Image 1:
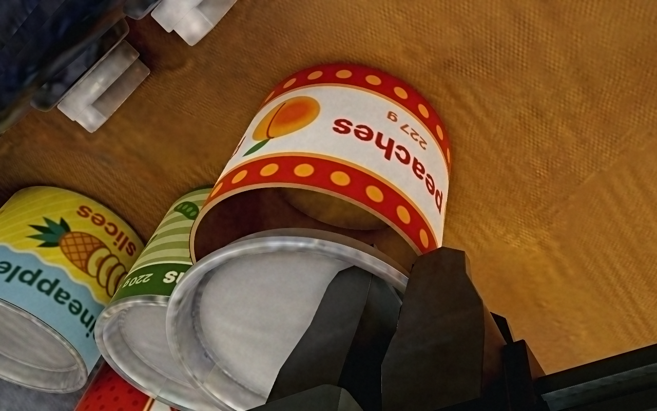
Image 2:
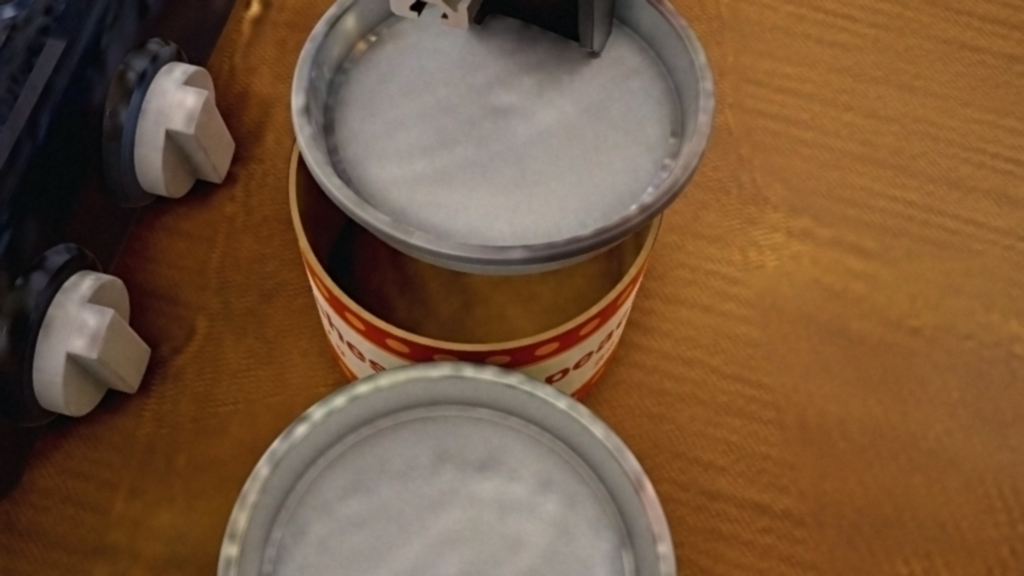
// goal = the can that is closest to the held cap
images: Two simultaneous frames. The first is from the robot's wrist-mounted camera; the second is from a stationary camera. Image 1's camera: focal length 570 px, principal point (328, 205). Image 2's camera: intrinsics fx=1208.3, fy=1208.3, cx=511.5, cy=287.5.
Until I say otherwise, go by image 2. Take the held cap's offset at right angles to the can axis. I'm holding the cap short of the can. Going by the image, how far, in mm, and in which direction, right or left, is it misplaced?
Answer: 4.0 mm, right

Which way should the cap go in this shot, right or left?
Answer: It should go left.

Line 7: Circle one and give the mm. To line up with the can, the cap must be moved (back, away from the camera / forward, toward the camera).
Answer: Forward, toward the camera, 2.3 mm

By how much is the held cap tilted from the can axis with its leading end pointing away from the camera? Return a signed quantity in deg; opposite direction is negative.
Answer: -10

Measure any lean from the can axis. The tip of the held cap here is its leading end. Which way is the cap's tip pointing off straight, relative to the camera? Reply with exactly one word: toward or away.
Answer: toward
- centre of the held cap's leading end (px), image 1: (311, 327)
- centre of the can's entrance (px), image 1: (308, 278)
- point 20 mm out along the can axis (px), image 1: (286, 343)
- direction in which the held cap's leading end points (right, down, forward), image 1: [0.15, -0.56, 0.82]
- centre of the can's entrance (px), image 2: (477, 175)
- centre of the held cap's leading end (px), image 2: (503, 123)
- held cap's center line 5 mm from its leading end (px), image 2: (503, 103)
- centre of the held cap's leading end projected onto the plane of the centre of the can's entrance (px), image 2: (501, 164)
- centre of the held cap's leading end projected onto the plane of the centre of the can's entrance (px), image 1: (325, 283)
